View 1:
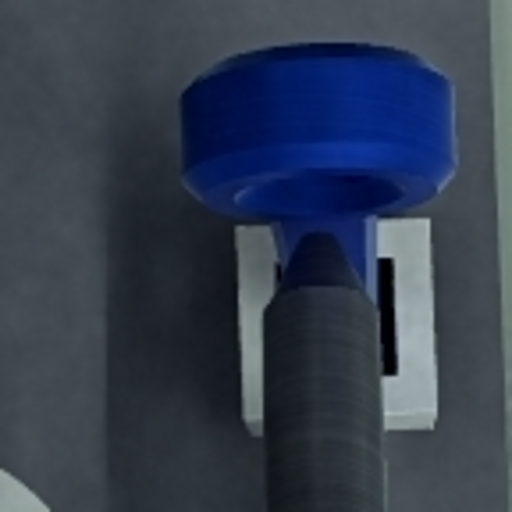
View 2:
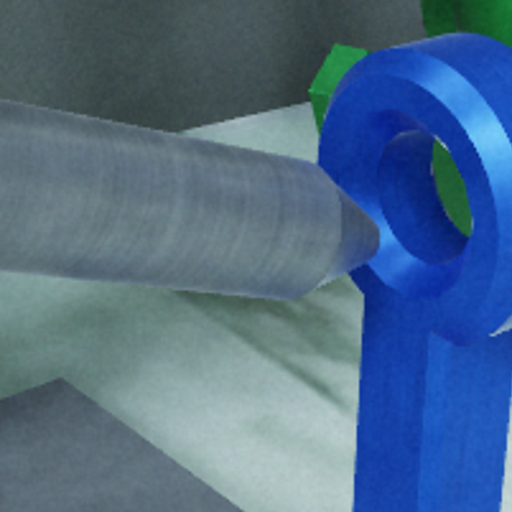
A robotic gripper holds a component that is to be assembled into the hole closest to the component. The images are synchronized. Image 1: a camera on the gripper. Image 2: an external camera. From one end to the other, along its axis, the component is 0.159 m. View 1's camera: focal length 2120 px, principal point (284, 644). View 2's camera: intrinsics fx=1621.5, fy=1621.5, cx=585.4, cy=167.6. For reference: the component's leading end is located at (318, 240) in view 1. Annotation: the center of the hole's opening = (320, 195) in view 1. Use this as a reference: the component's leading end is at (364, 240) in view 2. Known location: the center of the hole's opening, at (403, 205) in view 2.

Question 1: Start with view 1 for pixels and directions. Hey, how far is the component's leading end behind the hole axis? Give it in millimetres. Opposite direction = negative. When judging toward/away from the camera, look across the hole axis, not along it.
3
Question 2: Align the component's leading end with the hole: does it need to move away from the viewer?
no
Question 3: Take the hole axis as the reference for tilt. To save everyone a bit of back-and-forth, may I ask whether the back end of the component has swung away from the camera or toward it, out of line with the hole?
Toward
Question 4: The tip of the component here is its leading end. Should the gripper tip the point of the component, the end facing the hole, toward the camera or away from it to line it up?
Toward the camera
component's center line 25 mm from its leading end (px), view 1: (324, 456)
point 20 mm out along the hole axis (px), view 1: (327, 392)
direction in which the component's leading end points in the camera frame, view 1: [-0.02, -0.92, 0.40]
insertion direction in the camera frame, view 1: [-0.04, -1.00, 0.02]
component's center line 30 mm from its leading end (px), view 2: (89, 198)
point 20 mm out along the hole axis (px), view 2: (221, 266)
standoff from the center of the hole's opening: 4 mm
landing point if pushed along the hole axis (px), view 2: (398, 228)
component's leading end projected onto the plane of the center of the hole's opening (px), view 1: (316, 201)
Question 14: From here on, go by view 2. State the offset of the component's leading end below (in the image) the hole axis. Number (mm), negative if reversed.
2
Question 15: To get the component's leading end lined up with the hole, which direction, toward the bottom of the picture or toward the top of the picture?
up
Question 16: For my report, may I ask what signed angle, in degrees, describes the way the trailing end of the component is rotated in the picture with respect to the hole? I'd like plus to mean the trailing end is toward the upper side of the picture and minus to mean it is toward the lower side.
+19°
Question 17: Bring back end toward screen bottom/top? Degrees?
Toward screen bottom, 19°
